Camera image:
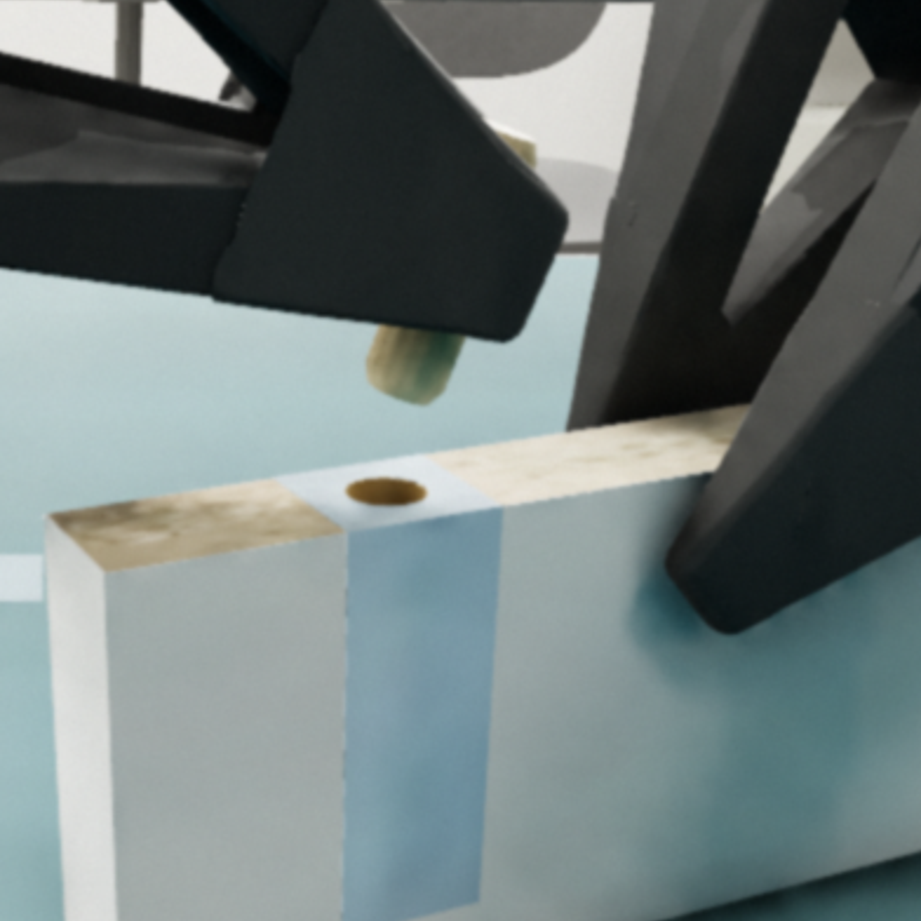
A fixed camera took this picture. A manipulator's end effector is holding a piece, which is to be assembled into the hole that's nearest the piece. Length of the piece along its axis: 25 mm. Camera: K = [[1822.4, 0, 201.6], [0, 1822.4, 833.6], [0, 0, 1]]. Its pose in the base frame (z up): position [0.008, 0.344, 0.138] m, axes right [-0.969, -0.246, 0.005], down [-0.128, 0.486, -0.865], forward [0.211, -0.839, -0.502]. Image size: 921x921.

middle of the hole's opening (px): (386, 491)
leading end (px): (398, 391)
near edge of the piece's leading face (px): (398, 401)
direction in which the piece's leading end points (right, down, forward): [-0.32, 0.82, 0.47]
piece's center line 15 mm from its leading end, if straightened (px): (408, 228)
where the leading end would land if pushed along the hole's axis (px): (392, 489)

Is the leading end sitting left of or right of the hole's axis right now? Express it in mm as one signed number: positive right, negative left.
0.6

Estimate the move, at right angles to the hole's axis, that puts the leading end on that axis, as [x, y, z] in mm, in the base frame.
[0.5, 0.7, 0.0]

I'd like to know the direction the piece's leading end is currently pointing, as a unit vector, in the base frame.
[0.30, 0.09, -0.95]

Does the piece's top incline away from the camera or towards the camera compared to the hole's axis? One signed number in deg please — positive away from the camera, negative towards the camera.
3

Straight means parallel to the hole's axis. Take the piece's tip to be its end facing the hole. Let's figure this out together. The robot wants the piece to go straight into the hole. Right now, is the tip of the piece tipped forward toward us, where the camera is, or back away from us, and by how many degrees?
Forward toward us, 3 degrees.

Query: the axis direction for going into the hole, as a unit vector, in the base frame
[0.00, 0.00, -1.00]

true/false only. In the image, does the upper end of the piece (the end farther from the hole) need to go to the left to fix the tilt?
true

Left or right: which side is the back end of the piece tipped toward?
Right
